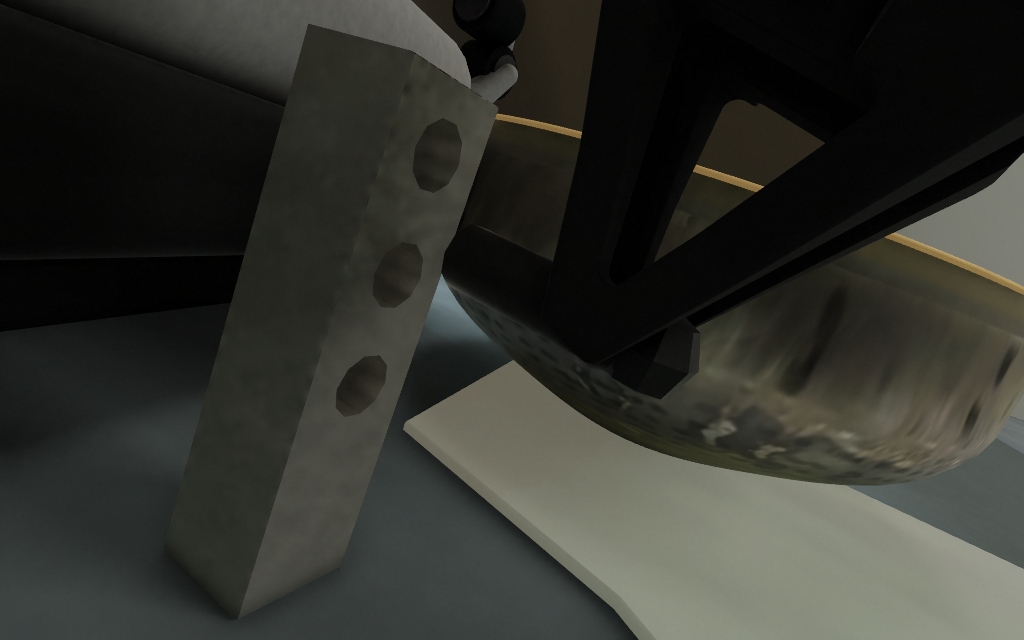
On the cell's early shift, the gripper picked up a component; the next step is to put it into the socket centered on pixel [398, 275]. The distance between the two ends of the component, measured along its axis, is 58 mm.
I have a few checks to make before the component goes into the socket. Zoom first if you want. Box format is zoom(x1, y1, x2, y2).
zoom(320, 110, 750, 540)
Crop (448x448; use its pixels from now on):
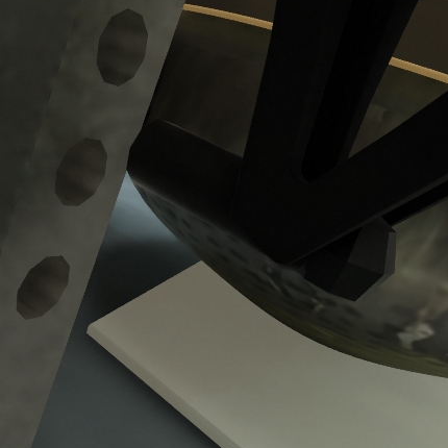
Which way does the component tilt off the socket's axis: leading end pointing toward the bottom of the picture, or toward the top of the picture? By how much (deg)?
Up, 3°
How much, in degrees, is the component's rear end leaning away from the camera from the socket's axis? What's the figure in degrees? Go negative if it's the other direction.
-1
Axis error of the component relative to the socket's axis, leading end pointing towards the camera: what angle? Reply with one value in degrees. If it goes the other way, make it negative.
-1
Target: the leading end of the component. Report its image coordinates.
[150, 151]
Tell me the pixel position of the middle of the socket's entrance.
[82, 172]
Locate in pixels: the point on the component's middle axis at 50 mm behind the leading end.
[349, 253]
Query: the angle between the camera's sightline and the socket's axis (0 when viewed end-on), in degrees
53°
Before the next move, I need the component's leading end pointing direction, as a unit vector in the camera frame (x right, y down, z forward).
[-0.79, -0.43, 0.44]
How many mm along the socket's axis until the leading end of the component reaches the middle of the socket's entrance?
16 mm
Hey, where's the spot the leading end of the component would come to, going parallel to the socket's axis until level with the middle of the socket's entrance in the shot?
[99, 129]
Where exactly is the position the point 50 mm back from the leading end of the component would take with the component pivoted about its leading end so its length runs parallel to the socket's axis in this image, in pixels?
[356, 243]
